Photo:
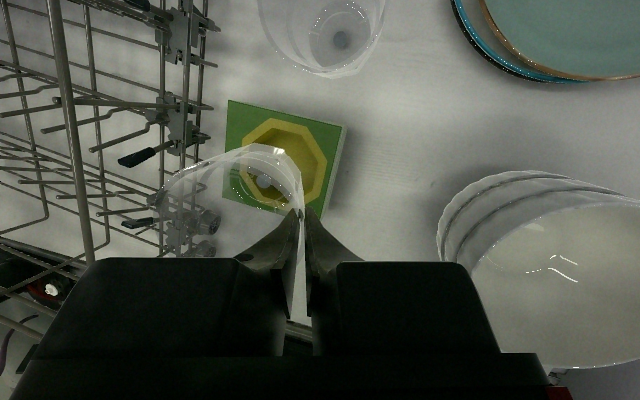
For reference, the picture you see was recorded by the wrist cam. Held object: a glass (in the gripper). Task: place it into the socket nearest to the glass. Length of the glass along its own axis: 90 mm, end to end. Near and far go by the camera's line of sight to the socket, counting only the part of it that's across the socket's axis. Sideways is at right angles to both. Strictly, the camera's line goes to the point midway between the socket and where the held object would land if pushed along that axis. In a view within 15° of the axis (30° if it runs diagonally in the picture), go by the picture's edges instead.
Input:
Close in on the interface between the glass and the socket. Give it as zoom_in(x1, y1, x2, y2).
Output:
zoom_in(110, 80, 370, 340)
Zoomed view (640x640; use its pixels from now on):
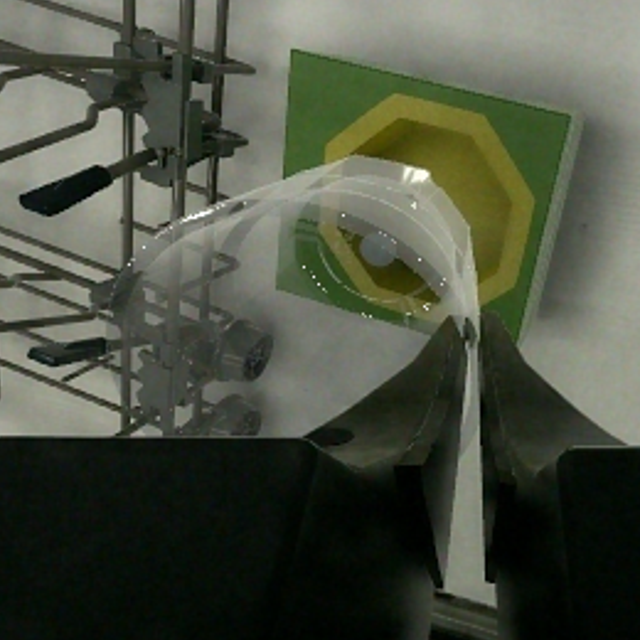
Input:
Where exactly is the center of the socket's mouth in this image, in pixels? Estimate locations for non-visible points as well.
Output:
(421, 215)
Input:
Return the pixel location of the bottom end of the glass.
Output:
(382, 243)
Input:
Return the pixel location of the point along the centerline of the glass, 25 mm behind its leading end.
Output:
(366, 269)
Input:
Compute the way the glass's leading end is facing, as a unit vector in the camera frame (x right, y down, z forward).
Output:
[-0.01, -0.43, 0.90]
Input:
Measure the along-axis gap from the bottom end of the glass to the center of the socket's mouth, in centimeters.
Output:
1.8
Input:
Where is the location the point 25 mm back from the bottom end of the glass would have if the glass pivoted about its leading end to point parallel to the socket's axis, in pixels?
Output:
(348, 261)
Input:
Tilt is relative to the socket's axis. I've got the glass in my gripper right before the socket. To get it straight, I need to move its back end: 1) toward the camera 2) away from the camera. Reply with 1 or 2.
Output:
2
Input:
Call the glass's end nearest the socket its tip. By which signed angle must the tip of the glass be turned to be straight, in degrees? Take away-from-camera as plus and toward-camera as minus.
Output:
-9°
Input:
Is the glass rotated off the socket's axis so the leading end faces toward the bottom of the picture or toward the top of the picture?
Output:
up
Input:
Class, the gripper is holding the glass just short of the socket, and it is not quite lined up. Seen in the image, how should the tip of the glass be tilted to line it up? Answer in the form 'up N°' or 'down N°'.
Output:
down 12°
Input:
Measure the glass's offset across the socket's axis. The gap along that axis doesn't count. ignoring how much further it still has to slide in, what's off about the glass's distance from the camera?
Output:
it's too far
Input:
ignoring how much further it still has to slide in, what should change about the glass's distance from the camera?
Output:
make it closer
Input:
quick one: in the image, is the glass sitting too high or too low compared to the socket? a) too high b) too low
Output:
b
